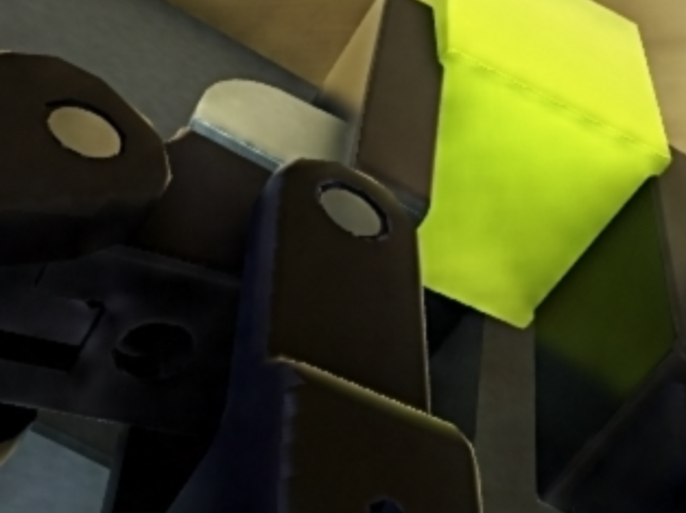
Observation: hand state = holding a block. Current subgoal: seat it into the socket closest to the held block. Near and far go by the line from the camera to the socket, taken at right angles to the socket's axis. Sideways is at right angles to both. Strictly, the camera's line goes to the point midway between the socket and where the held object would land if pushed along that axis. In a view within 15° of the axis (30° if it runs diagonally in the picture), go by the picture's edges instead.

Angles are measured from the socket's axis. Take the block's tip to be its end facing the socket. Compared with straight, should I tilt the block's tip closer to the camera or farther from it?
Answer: Closer to the camera.

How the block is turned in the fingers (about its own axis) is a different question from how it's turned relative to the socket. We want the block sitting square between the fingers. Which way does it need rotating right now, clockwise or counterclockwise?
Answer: It needs rotating clockwise, by 6.3°.

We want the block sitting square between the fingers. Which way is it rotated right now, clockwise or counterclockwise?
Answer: Right now it's rotated counterclockwise, by 6.3°.

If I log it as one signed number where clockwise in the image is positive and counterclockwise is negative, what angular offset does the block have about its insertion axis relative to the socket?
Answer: -7.4°

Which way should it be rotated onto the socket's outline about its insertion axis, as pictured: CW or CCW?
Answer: CW

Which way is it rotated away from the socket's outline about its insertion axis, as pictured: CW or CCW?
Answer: CCW

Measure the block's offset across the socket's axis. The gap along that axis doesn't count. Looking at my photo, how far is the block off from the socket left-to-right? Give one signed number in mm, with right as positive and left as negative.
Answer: -2.2 mm

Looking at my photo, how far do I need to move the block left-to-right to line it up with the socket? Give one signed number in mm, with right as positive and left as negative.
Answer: +2.2 mm

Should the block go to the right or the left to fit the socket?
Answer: It should go to the right.
